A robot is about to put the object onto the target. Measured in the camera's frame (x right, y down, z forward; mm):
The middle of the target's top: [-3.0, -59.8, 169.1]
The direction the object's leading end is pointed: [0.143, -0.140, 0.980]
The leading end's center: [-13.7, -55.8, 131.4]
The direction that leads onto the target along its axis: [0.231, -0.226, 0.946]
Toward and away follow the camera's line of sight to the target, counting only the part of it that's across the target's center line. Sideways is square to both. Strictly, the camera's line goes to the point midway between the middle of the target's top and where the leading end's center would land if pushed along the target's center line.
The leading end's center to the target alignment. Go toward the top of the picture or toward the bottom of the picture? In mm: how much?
3.7 mm down
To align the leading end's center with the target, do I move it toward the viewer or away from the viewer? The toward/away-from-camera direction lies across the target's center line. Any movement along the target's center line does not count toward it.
Toward
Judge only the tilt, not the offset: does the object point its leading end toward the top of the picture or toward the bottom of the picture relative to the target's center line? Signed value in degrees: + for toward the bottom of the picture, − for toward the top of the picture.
+7
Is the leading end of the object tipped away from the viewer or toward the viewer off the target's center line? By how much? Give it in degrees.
2° away
